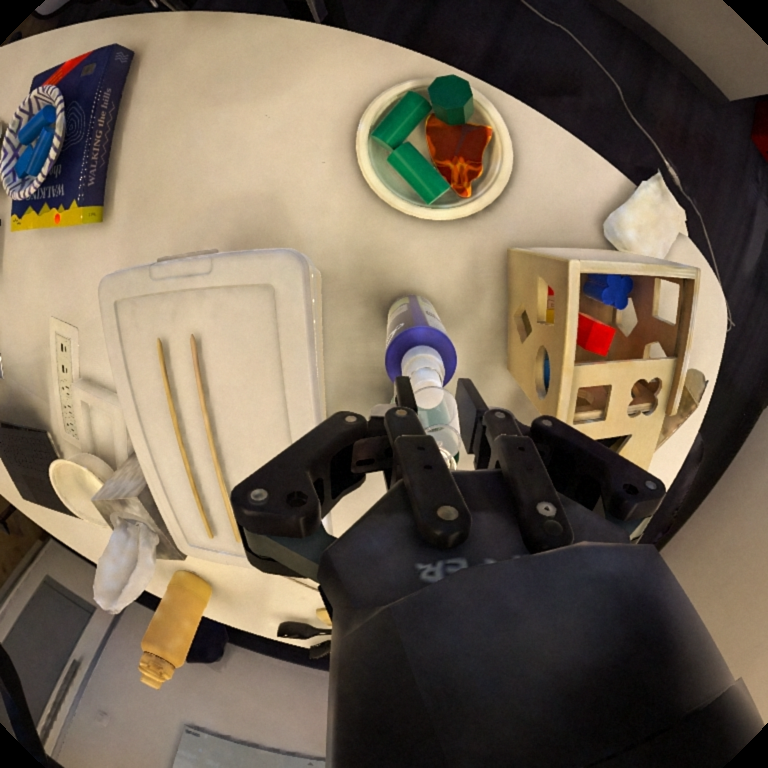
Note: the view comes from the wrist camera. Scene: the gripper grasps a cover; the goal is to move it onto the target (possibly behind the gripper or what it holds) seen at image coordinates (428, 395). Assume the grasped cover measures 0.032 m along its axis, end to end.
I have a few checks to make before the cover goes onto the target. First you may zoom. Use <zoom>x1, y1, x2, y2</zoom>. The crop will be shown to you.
<zoom>370, 350, 490, 470</zoom>
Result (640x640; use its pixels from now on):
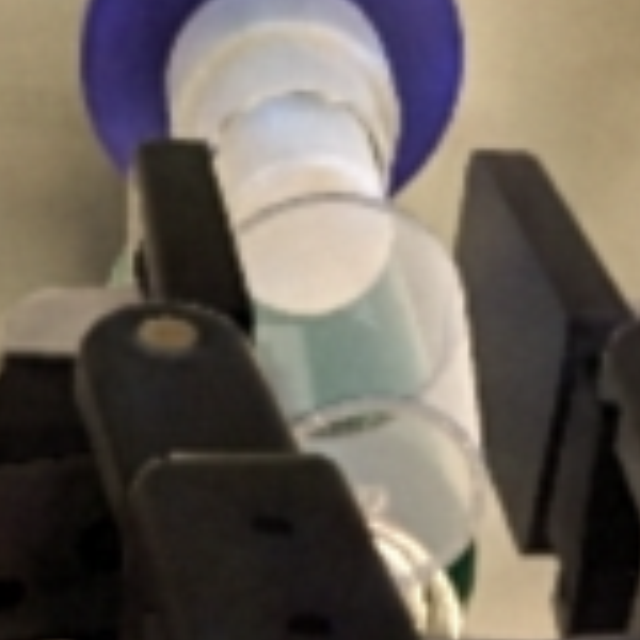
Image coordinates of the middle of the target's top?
(309, 242)
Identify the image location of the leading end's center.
(325, 317)
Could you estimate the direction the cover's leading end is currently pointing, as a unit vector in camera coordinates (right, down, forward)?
[0.01, -0.40, 0.92]
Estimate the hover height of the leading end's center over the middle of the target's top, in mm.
21.9 mm
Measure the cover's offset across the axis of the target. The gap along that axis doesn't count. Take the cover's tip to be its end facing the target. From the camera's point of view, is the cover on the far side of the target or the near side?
The near side
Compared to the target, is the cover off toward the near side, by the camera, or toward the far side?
Toward the near side, 2.9 mm.
